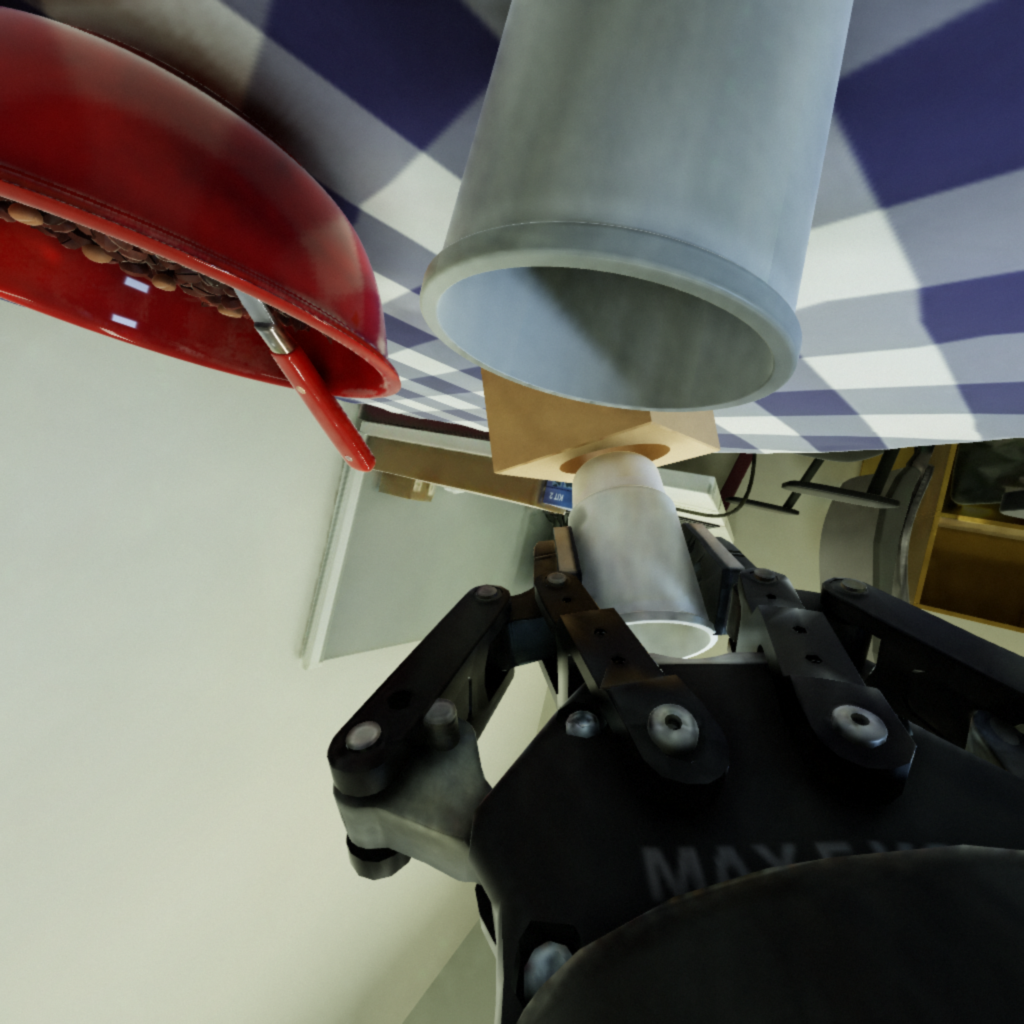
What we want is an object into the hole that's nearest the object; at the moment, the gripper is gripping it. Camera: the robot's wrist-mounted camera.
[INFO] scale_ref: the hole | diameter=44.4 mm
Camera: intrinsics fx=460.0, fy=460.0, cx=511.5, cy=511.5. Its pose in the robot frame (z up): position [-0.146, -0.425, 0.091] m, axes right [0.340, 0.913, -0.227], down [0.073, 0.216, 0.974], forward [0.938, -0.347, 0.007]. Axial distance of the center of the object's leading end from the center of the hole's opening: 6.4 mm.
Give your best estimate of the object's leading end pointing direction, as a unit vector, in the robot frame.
[0.46, -0.37, -0.80]
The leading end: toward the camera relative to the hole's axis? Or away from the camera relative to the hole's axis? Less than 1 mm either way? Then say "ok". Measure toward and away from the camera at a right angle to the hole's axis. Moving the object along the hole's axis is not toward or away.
Toward
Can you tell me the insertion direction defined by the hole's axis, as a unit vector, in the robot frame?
[0.01, -0.37, -0.93]
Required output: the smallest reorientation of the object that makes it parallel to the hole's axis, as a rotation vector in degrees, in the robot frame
[3, 25, -10]
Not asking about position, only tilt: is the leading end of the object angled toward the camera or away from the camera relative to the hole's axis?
Away
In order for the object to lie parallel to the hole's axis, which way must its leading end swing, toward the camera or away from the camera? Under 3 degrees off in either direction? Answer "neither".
Toward
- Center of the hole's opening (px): [613, 460]
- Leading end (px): [613, 473]
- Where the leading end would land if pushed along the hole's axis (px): [611, 457]
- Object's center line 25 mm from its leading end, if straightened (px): [623, 535]
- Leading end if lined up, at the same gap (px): [616, 475]
